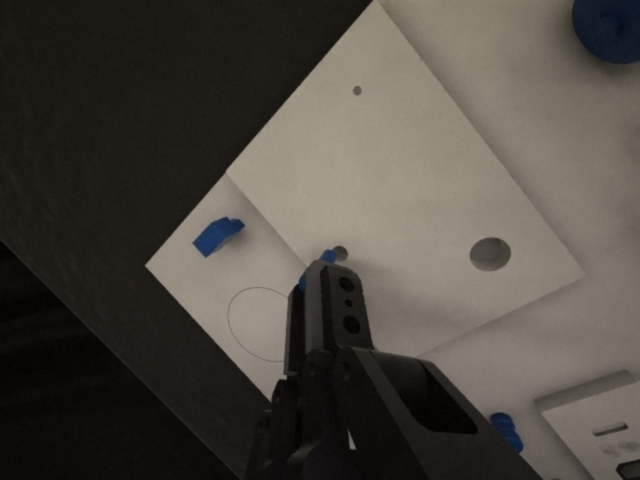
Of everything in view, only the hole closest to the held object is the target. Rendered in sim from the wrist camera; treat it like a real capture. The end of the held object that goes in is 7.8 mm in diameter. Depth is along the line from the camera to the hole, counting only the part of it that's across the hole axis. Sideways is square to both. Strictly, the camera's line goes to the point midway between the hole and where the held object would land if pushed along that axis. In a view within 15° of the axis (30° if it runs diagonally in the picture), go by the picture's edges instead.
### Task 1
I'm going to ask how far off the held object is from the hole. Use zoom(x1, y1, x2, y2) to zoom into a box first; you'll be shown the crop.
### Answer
zoom(280, 190, 380, 290)
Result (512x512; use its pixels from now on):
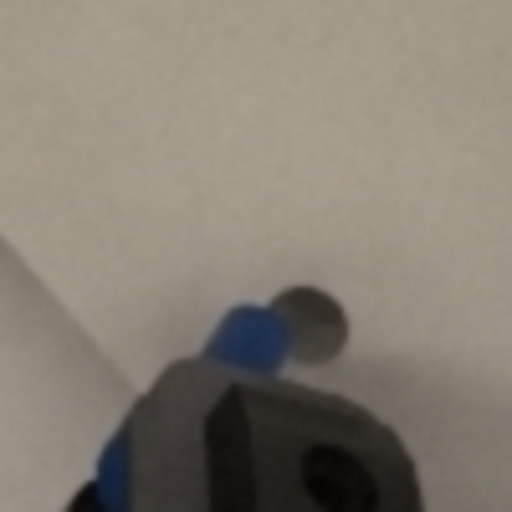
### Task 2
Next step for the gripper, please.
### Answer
Swing the held object's back end 11° toward the viewer, pivoting on its leading end. Move the held object 4 mm to the right and 1 mm away from the viewer. Then slide it straight in.
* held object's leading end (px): (256, 335)
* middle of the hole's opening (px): (305, 327)
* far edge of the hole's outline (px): (286, 360)
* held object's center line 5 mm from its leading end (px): (240, 361)
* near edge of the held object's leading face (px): (271, 307)
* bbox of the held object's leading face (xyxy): [219, 301, 293, 369]
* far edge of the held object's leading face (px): (241, 363)
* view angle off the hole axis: 24°
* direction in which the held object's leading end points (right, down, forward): [0.33, -0.45, 0.83]
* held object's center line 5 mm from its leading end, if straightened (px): (244, 354)
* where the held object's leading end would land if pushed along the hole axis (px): (275, 305)
